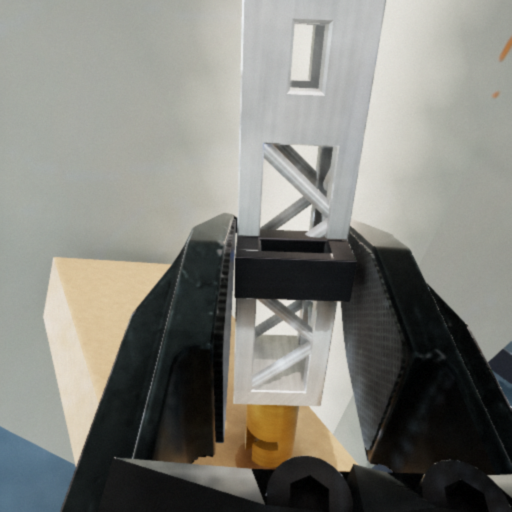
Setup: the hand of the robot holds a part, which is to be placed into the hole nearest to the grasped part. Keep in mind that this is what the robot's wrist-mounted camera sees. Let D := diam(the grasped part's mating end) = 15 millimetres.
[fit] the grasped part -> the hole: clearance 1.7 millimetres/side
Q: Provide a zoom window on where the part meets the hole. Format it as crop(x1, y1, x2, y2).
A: crop(200, 272, 440, 512)
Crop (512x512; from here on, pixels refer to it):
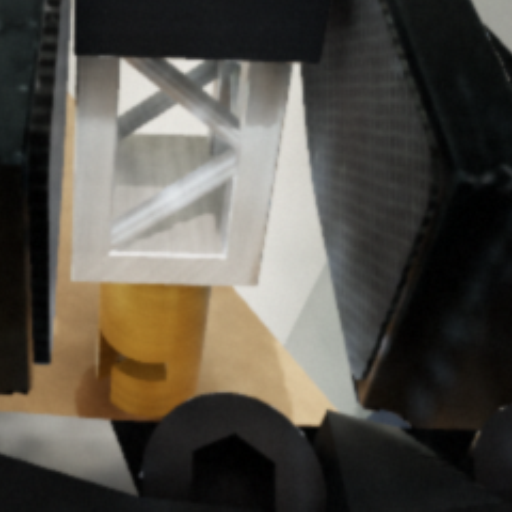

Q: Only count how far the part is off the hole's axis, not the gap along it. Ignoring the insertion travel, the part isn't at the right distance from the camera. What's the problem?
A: It's too far from the camera.

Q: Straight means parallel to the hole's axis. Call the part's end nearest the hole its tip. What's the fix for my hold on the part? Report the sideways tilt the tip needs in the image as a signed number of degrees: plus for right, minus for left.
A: -11°

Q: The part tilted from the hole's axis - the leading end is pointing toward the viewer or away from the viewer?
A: away
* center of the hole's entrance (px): [136, 410]
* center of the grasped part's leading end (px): [147, 372]
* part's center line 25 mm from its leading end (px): [158, 246]
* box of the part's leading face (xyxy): [95, 329, 199, 420]
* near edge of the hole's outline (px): [116, 457]
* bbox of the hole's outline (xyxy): [75, 360, 197, 467]
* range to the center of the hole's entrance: 14.4 cm
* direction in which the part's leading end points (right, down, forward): [-0.04, 0.88, 0.48]
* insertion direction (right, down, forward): [-0.30, 0.90, 0.32]
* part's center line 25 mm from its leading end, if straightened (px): [205, 233]
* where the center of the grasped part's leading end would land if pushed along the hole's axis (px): [136, 398]
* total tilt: 18°
